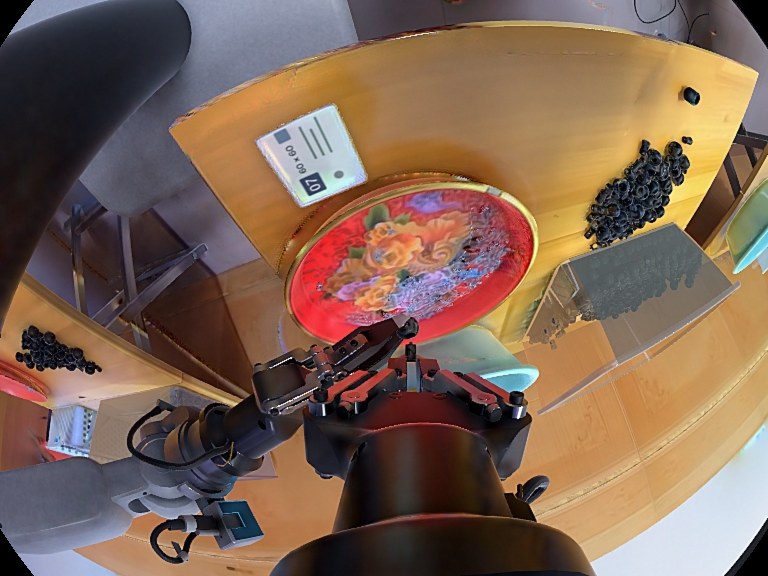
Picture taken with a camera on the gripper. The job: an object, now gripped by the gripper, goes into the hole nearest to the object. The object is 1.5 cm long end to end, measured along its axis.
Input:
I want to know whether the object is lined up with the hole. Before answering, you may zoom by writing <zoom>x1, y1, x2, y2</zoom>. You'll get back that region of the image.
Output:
<zoom>360, 290, 460, 390</zoom>
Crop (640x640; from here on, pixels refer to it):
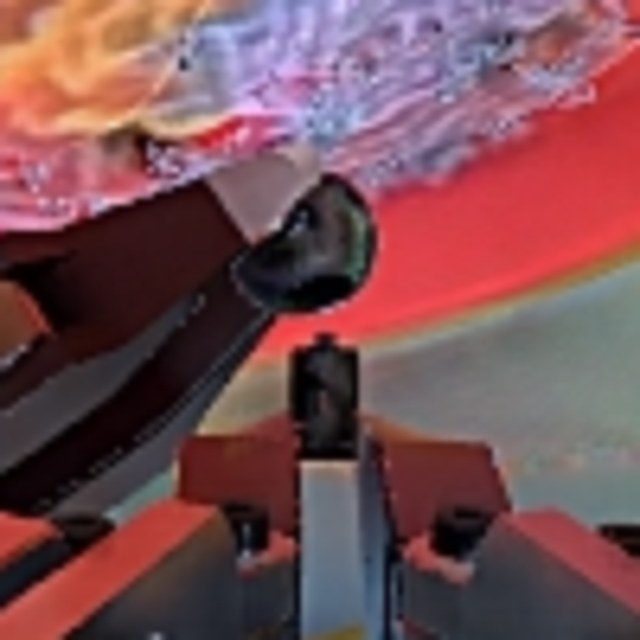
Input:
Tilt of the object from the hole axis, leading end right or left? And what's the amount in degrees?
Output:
17° right
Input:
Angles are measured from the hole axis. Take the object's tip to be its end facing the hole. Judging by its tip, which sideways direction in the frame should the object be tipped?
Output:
Left
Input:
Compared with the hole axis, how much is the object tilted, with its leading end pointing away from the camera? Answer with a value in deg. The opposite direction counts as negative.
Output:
-14
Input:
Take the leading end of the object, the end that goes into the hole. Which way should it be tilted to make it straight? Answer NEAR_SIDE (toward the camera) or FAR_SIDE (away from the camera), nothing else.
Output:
FAR_SIDE
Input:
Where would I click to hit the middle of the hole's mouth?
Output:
(316, 293)
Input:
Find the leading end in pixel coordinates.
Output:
(326, 333)
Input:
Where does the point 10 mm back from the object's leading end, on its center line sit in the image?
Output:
(324, 418)
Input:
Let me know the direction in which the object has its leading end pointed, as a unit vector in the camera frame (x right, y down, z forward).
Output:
[0.04, -0.95, 0.31]
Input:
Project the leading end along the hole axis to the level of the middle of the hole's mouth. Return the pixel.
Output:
(316, 301)
